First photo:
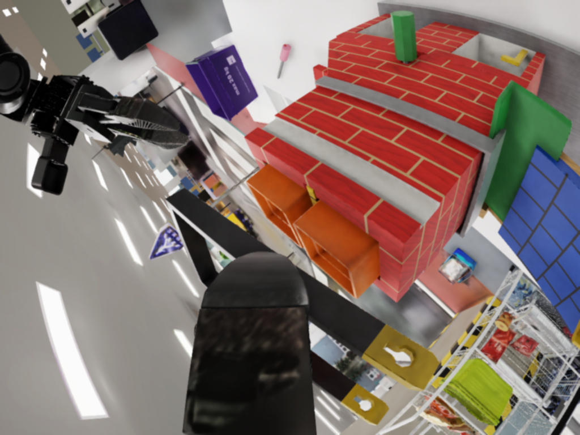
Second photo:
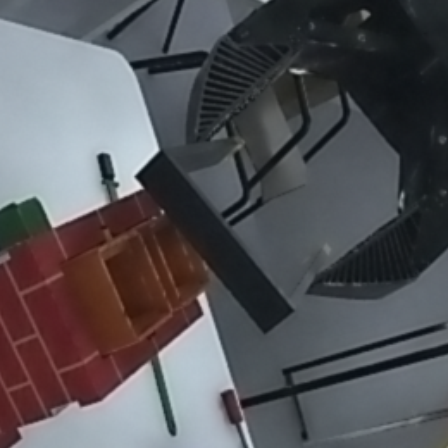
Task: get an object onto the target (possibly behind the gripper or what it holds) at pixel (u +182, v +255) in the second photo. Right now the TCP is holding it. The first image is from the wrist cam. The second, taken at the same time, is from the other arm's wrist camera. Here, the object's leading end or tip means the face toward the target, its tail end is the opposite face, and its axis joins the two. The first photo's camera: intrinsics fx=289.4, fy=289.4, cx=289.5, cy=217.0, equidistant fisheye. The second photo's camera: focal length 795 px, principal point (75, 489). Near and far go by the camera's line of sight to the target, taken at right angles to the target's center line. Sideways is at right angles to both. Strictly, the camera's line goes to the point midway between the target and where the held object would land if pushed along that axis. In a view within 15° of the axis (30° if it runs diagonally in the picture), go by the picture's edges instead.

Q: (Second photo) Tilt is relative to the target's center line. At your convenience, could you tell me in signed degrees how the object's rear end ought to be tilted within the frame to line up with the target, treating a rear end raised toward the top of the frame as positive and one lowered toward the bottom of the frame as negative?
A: -19°
